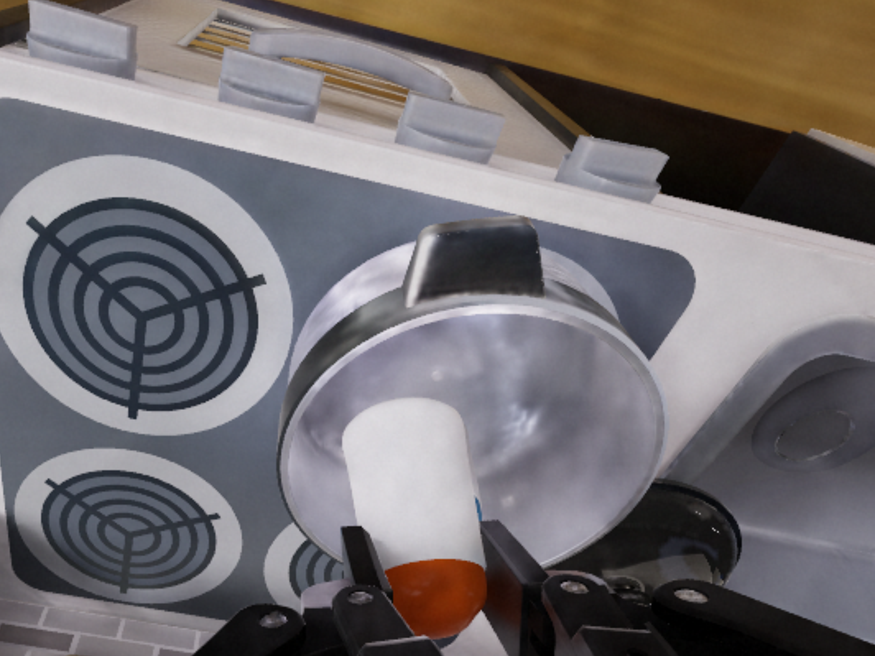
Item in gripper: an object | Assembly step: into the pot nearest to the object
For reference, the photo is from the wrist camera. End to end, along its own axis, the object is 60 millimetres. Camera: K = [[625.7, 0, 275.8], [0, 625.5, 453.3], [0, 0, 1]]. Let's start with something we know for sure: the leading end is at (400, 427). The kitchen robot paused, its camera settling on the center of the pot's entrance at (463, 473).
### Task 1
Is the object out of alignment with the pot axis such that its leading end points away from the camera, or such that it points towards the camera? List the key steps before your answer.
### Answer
Leading end at (400, 427)
50 mm back along its center line: (429, 595)
If it were straight, that would be at (422, 561)
The difference has a component of 44.6 px away from the camera
At about 2.66 px/mm, that's 44.6 / 2.66 = 16.8 mm
Its rear end leans asin(16.8 / 50) = 20° that way, so its leading end points towards the camera
Answer: Towards
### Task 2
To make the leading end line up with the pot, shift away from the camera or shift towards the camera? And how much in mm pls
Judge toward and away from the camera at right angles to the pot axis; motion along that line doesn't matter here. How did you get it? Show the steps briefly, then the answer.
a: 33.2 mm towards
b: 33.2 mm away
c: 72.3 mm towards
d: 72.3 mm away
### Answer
Leading end at (400, 427), pot at (463, 473)
Gap along the axis ≈ 11.1 mm
Pushed straight in, it lands at (396, 404)
Its miss has a component of 80.4 px towards the camera
Scale that way ≈ 2.42 px/mm
Offset = 80.4 / 2.42 = 33.2 mm
Answer: b
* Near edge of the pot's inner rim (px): (435, 321)
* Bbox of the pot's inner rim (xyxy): [288, 314, 655, 583]
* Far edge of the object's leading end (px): (408, 454)
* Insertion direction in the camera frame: [0.05, -0.65, 0.76]
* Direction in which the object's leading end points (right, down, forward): [-0.04, -0.86, 0.51]
